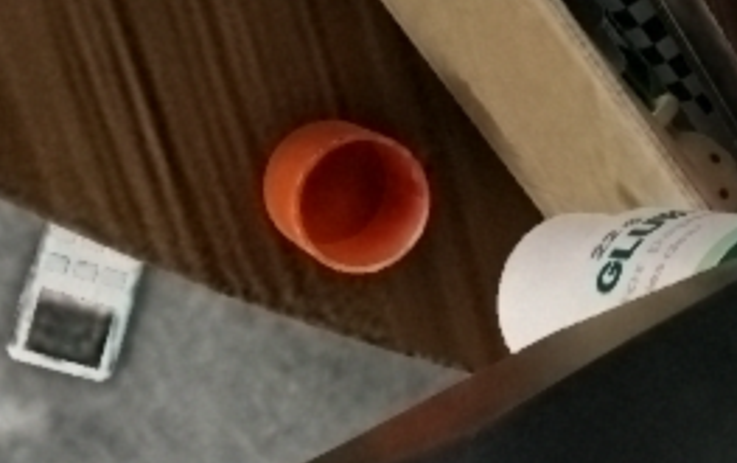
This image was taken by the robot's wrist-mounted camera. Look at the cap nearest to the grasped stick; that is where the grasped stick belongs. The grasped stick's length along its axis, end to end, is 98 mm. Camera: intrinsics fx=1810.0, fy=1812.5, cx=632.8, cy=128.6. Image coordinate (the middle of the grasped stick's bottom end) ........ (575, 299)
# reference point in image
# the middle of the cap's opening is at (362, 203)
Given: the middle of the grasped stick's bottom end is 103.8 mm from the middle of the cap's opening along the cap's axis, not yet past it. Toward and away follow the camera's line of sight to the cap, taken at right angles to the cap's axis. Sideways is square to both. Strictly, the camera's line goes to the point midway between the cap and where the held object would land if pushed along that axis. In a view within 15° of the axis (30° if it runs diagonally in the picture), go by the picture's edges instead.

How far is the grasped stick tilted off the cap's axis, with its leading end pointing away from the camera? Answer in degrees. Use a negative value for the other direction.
-1
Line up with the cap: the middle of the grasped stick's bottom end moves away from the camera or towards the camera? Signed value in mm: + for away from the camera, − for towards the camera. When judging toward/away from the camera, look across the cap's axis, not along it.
3.2
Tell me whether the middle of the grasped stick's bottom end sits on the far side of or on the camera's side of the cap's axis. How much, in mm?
3.2 mm to the camera's side
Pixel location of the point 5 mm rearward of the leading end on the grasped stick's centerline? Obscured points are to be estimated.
(593, 302)
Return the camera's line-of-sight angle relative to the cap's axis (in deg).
19
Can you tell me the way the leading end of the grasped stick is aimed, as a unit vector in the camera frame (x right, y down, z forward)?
[-0.51, 0.00, 0.86]
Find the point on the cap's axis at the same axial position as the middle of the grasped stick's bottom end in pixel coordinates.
(585, 326)
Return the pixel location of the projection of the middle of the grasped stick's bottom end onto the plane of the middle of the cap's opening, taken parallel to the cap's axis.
(354, 184)
